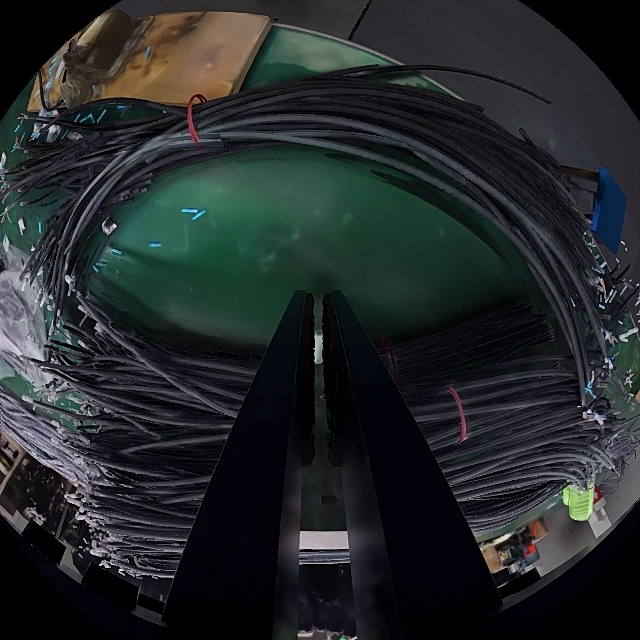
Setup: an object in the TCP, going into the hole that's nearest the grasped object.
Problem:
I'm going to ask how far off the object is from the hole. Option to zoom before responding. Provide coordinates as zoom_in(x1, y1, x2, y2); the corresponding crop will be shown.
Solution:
zoom_in(270, 310, 370, 410)
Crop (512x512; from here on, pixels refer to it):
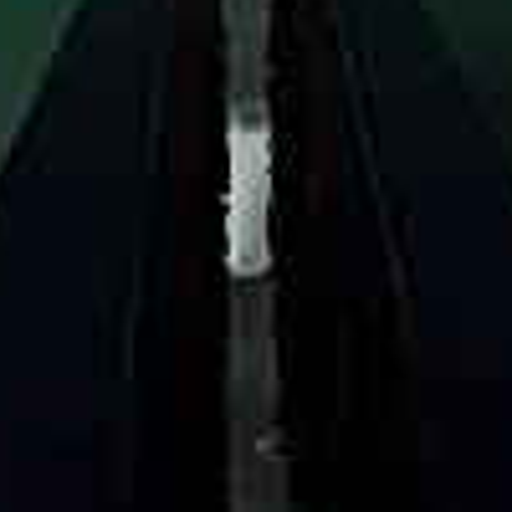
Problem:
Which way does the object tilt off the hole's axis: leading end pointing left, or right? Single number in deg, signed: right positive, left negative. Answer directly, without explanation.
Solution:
0
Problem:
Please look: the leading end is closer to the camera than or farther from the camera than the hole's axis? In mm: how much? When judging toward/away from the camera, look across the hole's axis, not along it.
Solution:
farther, 8.8 mm
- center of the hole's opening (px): (291,450)
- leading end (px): (243,280)
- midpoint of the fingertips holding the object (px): (246,87)
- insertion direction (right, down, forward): [-0.01, 0.89, 0.46]
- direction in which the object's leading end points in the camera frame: [-0.02, 0.93, 0.36]
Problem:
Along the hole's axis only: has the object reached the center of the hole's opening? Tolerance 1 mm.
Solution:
no
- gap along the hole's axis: 8.7 mm
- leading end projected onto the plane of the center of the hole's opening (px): (242,369)
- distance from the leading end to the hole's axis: 9.6 mm
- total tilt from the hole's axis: 6°
